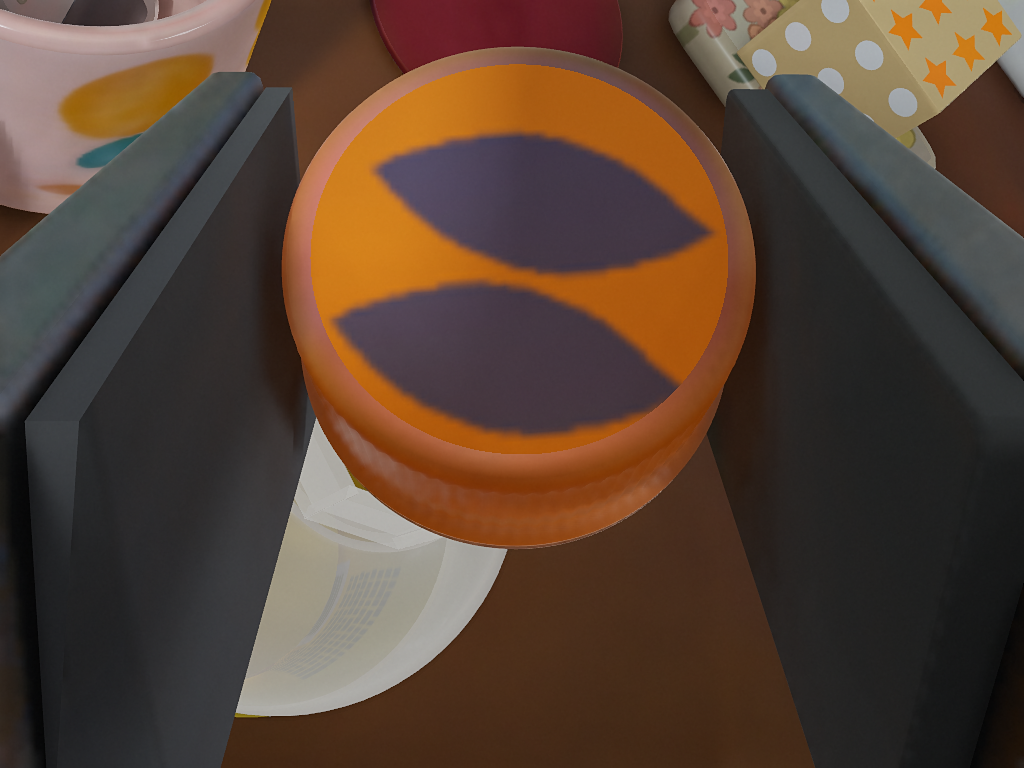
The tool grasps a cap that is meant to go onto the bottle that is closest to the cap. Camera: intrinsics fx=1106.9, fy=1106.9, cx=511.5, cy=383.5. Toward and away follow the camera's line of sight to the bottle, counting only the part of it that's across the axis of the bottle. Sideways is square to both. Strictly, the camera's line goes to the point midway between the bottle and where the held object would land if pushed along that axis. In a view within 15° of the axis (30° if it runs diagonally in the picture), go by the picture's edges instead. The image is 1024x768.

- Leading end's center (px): [514, 342]
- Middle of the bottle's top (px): [436, 391]
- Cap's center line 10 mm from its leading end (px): [516, 301]
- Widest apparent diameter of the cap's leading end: 414 px
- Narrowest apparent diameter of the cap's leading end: 393 px
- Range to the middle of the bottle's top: 11.0 cm
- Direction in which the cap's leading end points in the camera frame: [-0.02, 0.26, 0.96]
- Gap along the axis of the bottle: 21.3 mm
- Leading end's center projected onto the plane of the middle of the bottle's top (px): [427, 394]
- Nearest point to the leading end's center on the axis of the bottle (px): [525, 338]
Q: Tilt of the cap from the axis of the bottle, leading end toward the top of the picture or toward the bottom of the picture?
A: Down
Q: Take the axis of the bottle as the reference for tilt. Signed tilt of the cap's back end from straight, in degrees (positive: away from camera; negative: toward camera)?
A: -18°
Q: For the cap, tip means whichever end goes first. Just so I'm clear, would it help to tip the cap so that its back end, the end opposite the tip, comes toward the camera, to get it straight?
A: No
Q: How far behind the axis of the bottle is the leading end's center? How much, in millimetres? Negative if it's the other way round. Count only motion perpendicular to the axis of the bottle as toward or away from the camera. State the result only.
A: -1.0
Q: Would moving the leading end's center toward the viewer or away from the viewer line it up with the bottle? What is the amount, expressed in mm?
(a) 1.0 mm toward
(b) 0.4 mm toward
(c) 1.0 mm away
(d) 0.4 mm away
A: c
